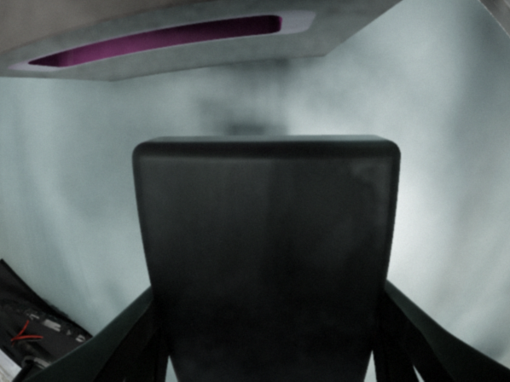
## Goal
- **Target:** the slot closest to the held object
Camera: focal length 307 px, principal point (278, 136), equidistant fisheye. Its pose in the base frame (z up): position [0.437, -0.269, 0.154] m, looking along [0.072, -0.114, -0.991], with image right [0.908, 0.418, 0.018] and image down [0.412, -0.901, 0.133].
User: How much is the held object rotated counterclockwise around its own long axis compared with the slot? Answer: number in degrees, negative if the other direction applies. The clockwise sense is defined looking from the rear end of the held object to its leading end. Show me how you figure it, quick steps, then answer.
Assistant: Across its leading end, its midline runs from (143, 139) to (389, 136)
Matched to the slot, that would run from (143, 138) to (389, 136)
So it's rolled about 0°
So: 0
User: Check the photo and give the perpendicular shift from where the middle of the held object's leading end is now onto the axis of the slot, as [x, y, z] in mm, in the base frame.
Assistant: [-24.7, -14.1, 3.9]
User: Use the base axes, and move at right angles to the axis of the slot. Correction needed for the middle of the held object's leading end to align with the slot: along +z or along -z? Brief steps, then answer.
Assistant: Move right ≈ -28.7 mm, along [0.85, 0.48, -0.22]
Move farther from the camera ≈ 2.4 mm, along [-0.19, -0.11, -0.98]
z: -28.7 × -0.22 + 2.4 × -0.98 = 4.0 mm
So: +z
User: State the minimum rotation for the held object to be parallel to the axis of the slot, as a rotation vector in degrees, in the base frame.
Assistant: [0, 0, 5]
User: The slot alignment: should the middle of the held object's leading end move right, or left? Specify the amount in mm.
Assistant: 28.7 mm left
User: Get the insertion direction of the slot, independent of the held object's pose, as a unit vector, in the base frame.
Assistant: [-0.50, 0.87, 0.00]
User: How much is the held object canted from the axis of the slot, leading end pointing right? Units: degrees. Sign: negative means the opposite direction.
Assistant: +5
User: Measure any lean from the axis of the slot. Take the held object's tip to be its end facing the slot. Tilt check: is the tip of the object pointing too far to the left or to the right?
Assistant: right
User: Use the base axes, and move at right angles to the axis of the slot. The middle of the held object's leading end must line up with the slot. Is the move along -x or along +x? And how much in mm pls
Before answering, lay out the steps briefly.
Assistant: Move right ≈ -28.7 mm, along [0.85, 0.48, -0.22]
Move farther from the camera ≈ 2.4 mm, along [-0.19, -0.11, -0.98]
x: -28.7 × 0.85 + 2.4 × -0.19 = -24.9 mm
So: 24.9 mm -x
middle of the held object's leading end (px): (265, 137)
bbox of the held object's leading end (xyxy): [129, 133, 402, 143]
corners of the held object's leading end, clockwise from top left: (129, 143), (154, 135), (378, 133), (402, 141)
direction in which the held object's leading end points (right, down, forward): [-0.01, -0.99, -0.13]
